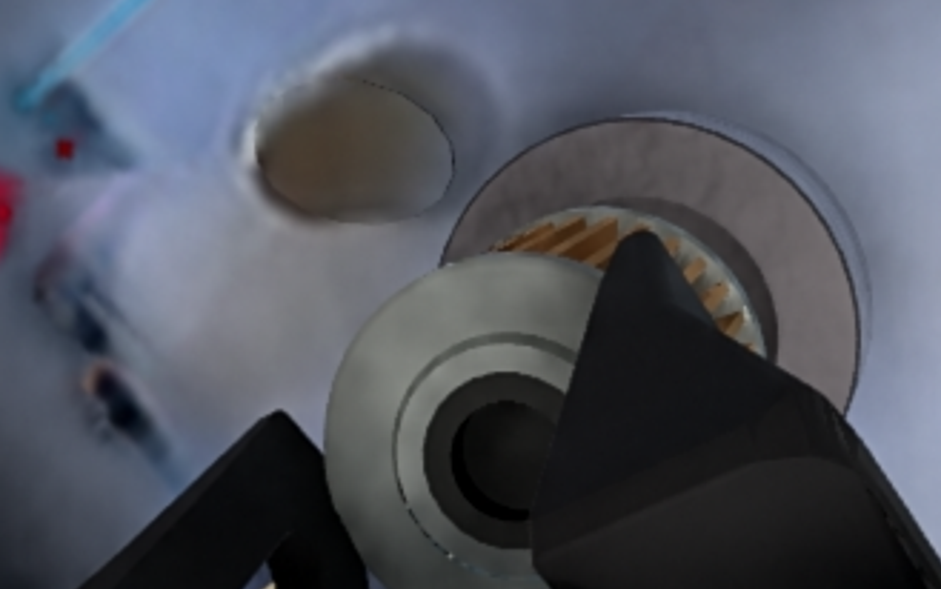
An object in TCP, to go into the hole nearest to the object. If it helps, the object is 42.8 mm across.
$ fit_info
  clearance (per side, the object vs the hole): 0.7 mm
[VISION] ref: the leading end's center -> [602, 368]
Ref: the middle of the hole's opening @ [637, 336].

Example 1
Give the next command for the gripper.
Move the object 4 mm left and 3 mm down in the image. Then push it straight in.
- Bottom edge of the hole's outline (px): [635, 474]
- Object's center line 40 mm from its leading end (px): [531, 440]
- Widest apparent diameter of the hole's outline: 282 px
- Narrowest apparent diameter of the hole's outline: 271 px
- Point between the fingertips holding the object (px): [479, 367]
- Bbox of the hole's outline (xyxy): [502, 197, 777, 473]
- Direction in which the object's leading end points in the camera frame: [0.26, -0.14, 0.95]
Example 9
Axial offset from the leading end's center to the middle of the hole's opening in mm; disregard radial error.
Unclear from nearly end-on: roughly 26 to 54 mm. A look from the side would settle it.
